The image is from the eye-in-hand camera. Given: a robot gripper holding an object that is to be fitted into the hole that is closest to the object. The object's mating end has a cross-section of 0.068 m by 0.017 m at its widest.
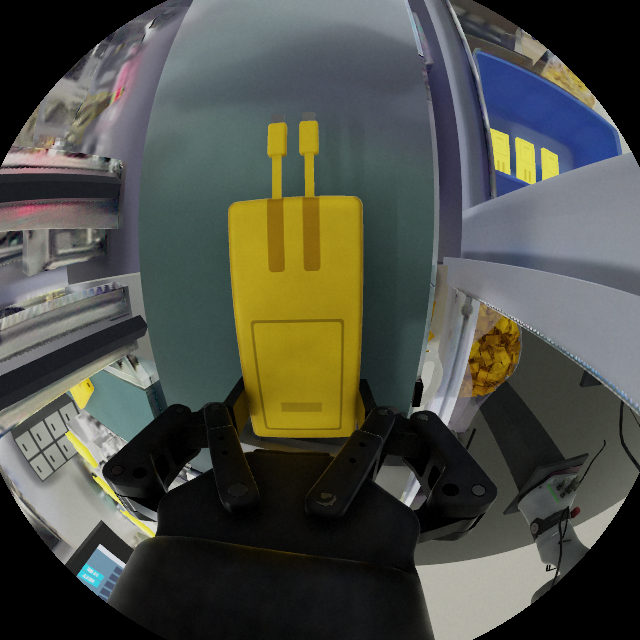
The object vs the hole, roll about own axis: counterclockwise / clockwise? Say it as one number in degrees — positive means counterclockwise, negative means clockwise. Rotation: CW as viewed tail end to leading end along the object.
12.3
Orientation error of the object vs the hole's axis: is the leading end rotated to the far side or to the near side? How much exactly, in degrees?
near side, 0.1°
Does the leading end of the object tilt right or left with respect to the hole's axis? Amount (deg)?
right, 0.6°
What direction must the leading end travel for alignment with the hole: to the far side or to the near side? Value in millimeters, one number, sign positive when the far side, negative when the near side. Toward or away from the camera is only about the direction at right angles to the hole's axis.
-4
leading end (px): [304, 432]
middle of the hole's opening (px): [305, 437]
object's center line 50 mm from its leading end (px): [300, 368]
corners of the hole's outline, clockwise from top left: [261, 418], [361, 433], [358, 456], [248, 437]
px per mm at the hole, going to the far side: 1.0
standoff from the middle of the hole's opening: 1 mm
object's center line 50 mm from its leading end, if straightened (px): [301, 368]
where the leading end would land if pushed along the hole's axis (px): [304, 433]
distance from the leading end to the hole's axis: 4 mm
